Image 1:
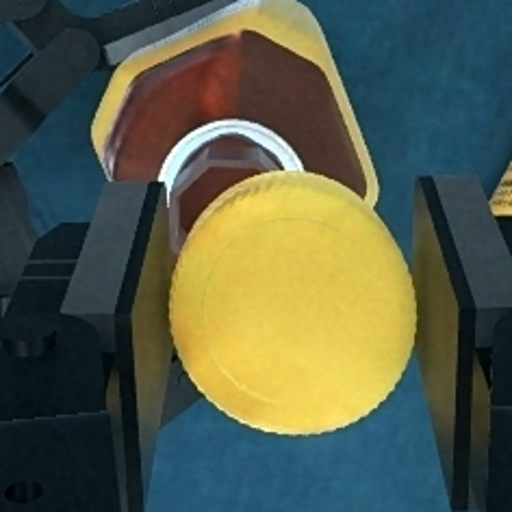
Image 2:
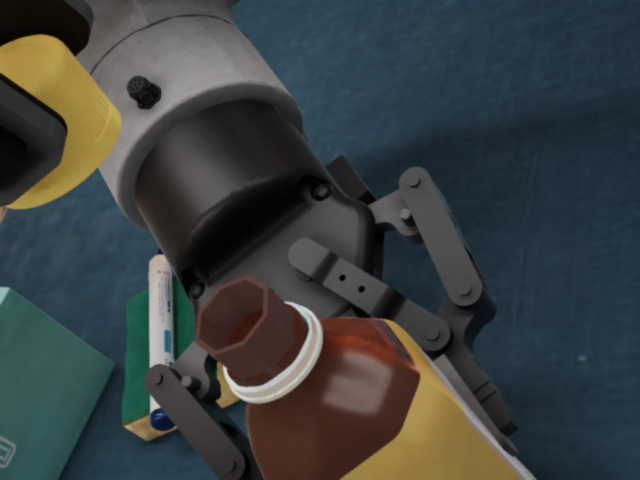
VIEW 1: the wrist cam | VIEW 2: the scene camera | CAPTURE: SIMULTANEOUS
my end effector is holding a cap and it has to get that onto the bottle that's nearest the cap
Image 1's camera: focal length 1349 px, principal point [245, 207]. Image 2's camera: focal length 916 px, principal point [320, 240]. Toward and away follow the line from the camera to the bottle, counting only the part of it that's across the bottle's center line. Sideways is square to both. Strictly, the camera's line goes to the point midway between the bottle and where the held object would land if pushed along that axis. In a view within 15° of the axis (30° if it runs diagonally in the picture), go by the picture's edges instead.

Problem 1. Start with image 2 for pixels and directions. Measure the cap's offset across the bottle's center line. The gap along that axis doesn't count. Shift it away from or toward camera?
Away

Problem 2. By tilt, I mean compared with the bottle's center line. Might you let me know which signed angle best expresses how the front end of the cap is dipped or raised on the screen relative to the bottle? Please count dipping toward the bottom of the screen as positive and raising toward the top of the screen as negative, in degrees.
+5.3°

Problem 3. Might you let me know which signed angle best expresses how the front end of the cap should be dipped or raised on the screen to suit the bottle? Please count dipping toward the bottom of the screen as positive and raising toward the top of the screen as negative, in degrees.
-5.3°

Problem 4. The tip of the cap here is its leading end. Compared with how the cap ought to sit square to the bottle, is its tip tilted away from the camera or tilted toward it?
Away from the camera

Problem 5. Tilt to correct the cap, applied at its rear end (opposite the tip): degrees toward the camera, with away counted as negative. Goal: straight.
-4.1°
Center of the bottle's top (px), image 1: [231, 222]
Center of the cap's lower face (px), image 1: [294, 285]
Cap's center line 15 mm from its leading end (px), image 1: [296, 305]
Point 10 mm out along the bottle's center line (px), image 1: [229, 235]
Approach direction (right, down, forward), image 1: [0.02, -0.21, 0.98]
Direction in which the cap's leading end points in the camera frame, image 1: [0.02, -0.09, 1.00]
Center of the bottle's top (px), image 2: [230, 314]
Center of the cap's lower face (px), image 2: [58, 154]
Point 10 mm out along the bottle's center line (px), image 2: [208, 293]
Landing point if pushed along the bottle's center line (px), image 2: [254, 334]
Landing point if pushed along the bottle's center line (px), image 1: [286, 179]

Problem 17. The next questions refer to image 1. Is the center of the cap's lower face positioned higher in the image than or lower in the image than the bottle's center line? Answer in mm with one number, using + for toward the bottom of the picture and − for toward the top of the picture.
-7.9

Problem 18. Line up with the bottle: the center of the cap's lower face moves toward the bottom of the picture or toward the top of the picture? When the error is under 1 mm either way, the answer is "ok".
Down
